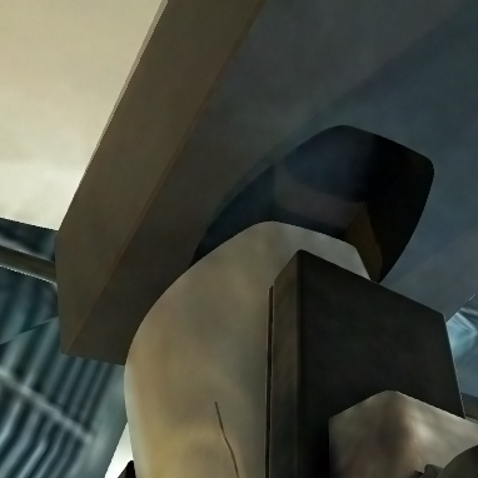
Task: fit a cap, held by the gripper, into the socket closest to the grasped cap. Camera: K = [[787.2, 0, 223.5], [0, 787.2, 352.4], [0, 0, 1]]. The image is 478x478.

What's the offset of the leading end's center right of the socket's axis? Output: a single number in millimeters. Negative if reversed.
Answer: -13
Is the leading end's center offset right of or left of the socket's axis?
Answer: left
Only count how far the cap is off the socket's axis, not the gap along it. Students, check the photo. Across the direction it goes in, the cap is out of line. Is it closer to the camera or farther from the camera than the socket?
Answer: Farther
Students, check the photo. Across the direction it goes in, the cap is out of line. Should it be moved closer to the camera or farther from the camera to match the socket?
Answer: Closer
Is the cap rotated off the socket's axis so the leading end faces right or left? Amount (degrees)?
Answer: 0°
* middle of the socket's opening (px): (298,258)
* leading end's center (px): (234,335)
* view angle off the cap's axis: 52°
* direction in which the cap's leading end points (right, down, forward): [-0.18, -0.77, 0.61]
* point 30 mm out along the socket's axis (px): (351,413)
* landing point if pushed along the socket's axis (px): (222,288)
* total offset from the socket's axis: 13 mm
